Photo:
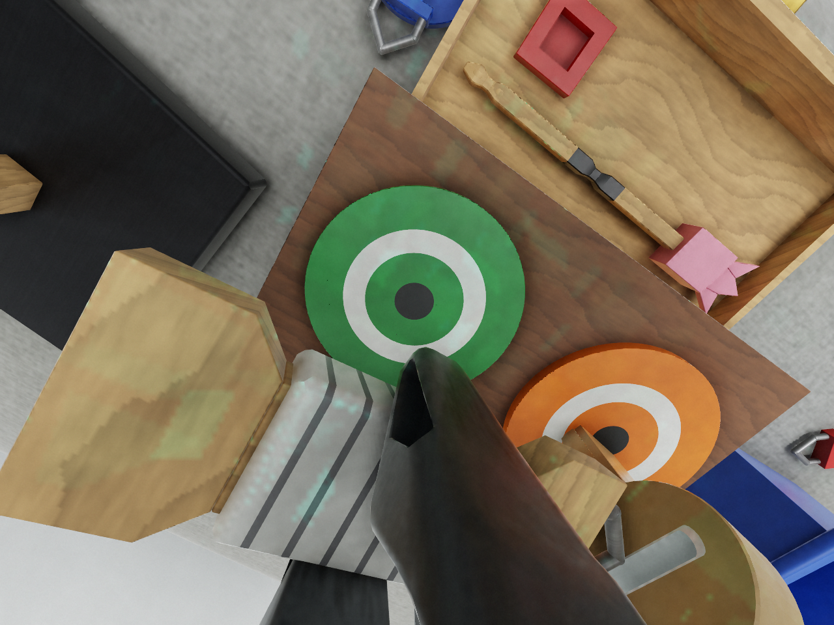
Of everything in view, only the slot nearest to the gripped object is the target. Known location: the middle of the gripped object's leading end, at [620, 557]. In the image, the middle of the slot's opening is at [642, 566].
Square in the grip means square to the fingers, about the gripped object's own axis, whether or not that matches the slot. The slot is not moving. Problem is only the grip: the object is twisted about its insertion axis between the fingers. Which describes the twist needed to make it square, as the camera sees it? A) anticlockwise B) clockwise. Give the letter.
B
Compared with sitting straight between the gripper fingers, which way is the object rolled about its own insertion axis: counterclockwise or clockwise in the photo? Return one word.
counterclockwise
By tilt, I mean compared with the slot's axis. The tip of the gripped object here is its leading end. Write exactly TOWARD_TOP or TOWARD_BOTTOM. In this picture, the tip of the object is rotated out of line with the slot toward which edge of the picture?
TOWARD_TOP
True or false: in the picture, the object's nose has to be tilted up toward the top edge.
False
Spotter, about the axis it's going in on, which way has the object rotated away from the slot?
Counterclockwise
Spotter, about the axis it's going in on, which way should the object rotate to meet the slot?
Clockwise
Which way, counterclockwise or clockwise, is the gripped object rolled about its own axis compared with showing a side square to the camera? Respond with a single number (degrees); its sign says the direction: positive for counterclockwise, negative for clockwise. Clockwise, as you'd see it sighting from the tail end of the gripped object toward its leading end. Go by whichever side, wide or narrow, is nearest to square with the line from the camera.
-29
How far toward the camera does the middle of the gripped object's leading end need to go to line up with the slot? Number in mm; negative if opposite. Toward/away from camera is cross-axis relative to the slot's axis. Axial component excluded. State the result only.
+2.7
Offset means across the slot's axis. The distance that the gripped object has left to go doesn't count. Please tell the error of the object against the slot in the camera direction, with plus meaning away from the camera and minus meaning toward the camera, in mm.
+2.7 mm
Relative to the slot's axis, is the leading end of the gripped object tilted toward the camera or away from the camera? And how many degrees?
away, 4°
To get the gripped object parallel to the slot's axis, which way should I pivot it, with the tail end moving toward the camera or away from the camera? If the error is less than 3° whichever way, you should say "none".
away
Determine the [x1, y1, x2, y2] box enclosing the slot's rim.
[595, 531, 696, 600]
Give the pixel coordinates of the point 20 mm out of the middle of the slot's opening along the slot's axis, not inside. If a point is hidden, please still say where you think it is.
[580, 515]
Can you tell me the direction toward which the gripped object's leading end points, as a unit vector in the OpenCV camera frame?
[0.82, 0.45, 0.35]
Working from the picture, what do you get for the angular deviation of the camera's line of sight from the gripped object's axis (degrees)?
33°
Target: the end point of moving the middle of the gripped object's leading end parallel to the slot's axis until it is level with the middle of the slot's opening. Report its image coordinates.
[627, 562]
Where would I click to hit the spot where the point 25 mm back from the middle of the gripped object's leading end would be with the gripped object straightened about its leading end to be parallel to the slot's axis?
[540, 493]
